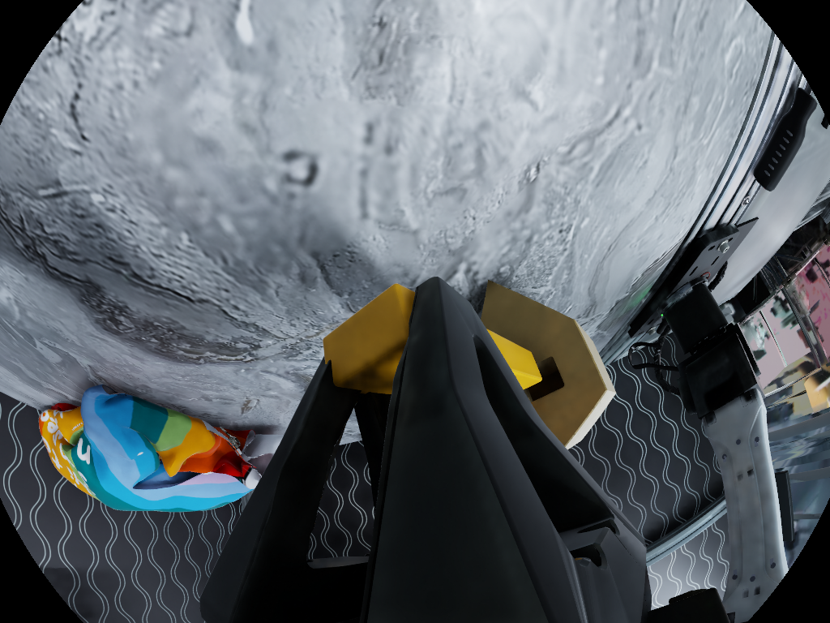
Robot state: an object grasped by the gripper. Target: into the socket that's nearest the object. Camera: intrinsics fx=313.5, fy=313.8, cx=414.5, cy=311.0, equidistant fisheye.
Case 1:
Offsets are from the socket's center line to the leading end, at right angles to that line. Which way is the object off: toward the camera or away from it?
Away from the camera, 6.5 mm.
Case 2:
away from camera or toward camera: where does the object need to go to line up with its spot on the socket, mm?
toward camera, 6.5 mm
